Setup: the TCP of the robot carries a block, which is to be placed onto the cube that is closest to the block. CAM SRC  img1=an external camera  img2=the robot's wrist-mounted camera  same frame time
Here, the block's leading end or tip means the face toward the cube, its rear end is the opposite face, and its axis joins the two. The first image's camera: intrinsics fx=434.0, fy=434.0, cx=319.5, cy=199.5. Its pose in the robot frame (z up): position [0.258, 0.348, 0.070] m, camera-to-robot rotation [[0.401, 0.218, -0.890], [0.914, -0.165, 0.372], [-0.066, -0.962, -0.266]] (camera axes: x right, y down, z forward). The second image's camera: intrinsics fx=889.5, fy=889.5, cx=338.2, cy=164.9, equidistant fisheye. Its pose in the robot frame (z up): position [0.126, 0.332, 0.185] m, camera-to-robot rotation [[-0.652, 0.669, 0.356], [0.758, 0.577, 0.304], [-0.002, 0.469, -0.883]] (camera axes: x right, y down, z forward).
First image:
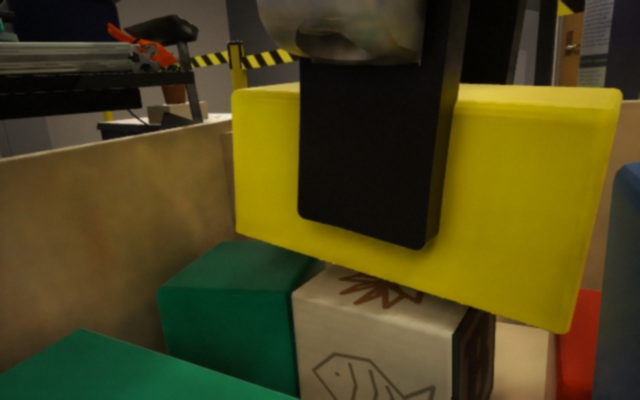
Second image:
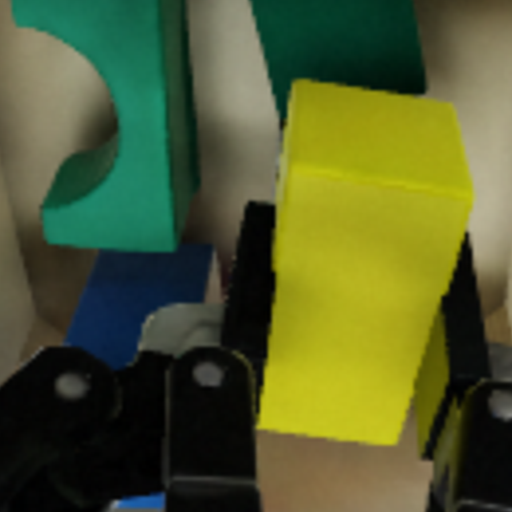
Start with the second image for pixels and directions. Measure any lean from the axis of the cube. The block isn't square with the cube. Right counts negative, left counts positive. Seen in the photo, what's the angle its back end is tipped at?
2°

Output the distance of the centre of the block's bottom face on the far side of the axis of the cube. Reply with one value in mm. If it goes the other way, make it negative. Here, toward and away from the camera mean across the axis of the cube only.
0.3

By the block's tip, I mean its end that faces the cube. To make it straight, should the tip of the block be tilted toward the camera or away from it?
The tip should be tilted 5° away from the camera.

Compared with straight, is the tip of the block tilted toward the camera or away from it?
The tip is tilted 5° toward the camera.
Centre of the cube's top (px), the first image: [398, 275]
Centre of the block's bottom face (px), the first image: [400, 243]
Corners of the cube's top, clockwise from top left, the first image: [287, 292], [365, 238], [500, 260], [453, 337]
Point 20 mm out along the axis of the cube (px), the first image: [396, 174]
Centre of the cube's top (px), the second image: [346, 205]
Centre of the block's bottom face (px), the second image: [347, 224]
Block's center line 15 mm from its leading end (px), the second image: [346, 274]
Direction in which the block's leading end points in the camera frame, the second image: [0.03, -0.54, 0.84]
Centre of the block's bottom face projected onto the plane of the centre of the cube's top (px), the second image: [347, 207]
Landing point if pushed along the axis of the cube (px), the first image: [400, 275]
